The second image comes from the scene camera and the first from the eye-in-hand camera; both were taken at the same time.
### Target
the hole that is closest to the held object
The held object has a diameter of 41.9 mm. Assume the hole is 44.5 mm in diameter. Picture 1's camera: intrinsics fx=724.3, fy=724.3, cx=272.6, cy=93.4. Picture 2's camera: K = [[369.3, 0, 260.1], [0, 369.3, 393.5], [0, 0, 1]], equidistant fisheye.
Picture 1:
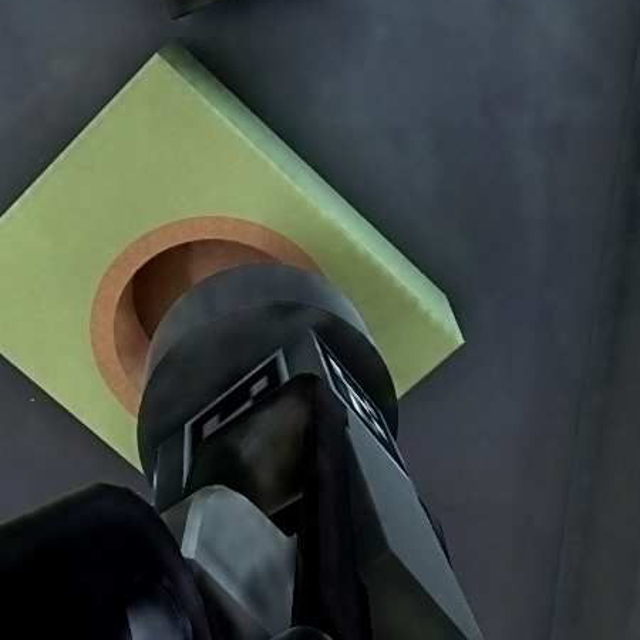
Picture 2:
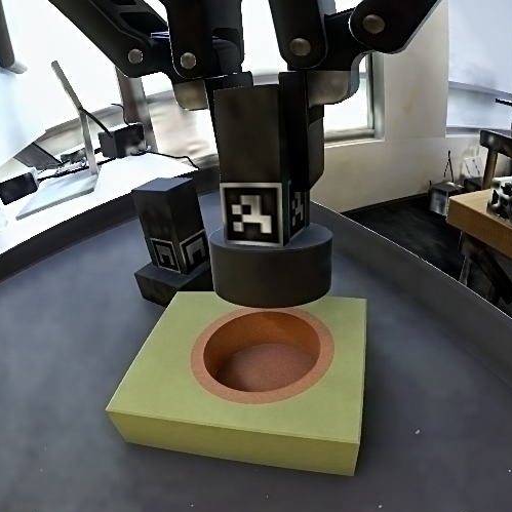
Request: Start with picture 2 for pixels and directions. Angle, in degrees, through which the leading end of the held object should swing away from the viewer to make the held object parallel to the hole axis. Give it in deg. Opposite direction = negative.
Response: 9

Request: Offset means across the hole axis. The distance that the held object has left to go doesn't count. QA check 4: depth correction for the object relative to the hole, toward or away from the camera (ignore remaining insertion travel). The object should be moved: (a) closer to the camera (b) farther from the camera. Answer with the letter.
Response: a

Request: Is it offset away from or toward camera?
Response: Away

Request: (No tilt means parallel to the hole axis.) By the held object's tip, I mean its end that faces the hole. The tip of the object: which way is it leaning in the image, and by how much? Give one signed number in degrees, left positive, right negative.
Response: 5°

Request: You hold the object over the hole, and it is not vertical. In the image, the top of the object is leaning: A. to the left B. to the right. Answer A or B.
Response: B
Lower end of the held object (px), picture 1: (260, 371)
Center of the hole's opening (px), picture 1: (215, 335)
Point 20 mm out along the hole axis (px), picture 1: (203, 392)
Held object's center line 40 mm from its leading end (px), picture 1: (287, 521)
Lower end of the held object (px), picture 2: (272, 282)
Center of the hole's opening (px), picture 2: (261, 347)
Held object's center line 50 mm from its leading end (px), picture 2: (267, 141)
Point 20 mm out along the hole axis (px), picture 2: (254, 304)
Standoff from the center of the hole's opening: 21.3 mm
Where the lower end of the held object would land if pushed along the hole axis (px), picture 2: (277, 328)
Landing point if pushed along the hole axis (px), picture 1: (265, 313)

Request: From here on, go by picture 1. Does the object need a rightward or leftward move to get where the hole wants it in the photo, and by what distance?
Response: Leftward, 9.8 mm

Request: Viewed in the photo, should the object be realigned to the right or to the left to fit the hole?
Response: Left
